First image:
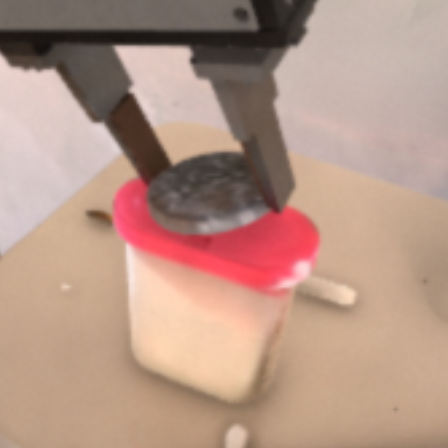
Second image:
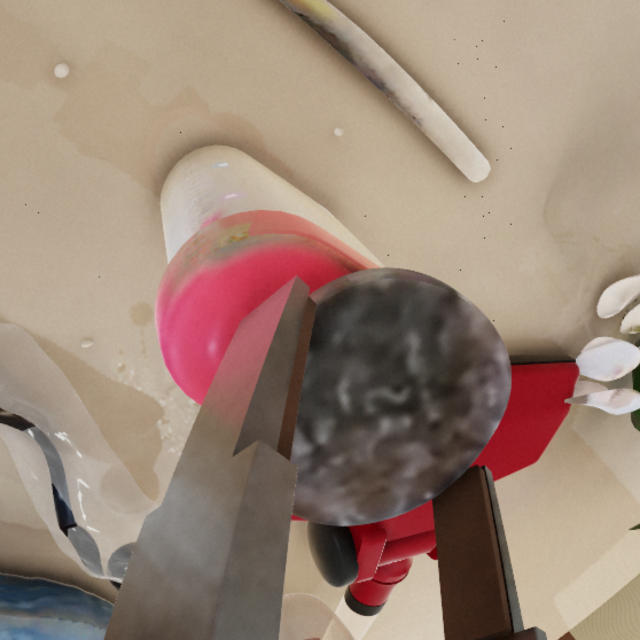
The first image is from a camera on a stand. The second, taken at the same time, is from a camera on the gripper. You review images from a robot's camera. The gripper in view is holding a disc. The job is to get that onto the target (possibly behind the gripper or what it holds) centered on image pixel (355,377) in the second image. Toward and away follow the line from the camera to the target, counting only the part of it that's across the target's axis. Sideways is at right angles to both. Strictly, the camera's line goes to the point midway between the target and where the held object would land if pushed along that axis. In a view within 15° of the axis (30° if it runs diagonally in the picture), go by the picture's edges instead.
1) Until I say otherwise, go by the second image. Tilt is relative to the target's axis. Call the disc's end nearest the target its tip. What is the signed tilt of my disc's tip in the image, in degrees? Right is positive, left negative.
2°
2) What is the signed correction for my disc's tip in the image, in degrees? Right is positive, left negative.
-2°
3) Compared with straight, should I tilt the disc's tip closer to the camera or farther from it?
Closer to the camera.
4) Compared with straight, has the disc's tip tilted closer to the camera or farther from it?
Farther from the camera.
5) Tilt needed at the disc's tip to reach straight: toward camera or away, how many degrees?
Toward, 15°
